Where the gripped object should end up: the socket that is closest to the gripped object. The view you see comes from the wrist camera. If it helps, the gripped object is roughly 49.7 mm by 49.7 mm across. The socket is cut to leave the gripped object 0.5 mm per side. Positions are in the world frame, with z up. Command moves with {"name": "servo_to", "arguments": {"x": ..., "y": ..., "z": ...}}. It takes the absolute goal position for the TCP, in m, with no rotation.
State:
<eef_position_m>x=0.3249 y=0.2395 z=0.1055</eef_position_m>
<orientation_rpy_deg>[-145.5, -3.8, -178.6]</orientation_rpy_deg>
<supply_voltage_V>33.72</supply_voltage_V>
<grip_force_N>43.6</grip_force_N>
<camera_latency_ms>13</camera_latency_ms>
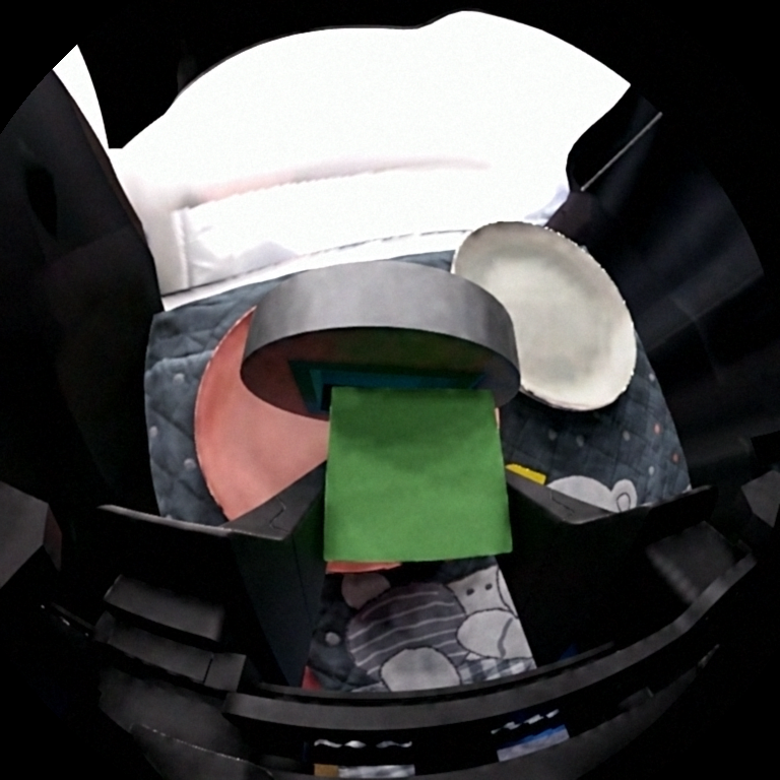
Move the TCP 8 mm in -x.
{"name": "servo_to", "arguments": {"x": 0.3169, "y": 0.2395, "z": 0.1055}}
